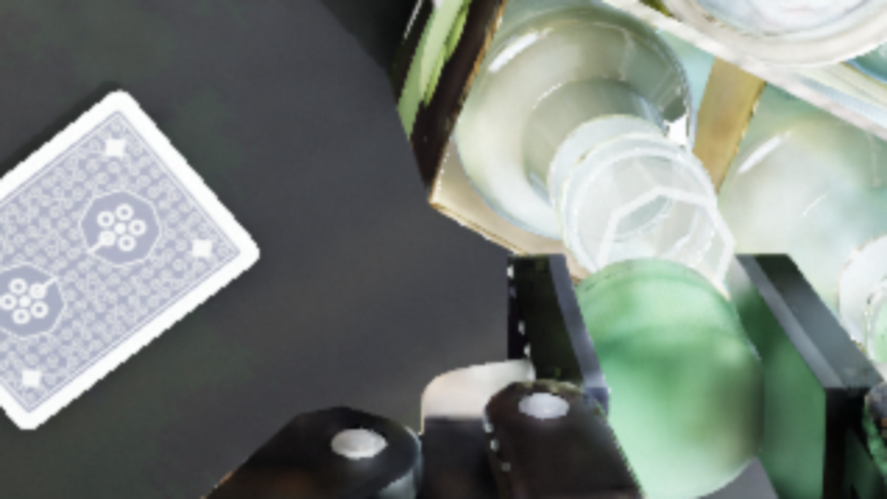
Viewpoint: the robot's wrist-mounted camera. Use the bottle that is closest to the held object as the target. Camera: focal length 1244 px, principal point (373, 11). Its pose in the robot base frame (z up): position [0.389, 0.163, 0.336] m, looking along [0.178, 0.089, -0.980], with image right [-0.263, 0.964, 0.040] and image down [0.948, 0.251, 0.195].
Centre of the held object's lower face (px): (643, 341)
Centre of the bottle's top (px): (665, 252)
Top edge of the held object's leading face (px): (647, 255)
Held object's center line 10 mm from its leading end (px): (657, 379)
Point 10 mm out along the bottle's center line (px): (685, 279)
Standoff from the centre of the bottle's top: 16 mm
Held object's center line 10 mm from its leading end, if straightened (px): (663, 376)
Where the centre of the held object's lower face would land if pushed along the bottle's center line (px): (616, 293)
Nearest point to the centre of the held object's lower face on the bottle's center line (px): (696, 296)
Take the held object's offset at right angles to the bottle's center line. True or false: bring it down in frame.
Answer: False
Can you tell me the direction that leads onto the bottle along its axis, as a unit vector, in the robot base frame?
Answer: [0.00, 0.00, -1.00]
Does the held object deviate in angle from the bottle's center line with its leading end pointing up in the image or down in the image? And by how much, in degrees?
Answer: 1.9° up
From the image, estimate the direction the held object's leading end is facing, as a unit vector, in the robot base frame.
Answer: [-0.05, 0.05, -1.00]
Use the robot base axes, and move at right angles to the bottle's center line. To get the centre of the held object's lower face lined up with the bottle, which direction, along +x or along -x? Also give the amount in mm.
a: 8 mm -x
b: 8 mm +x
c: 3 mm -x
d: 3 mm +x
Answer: a
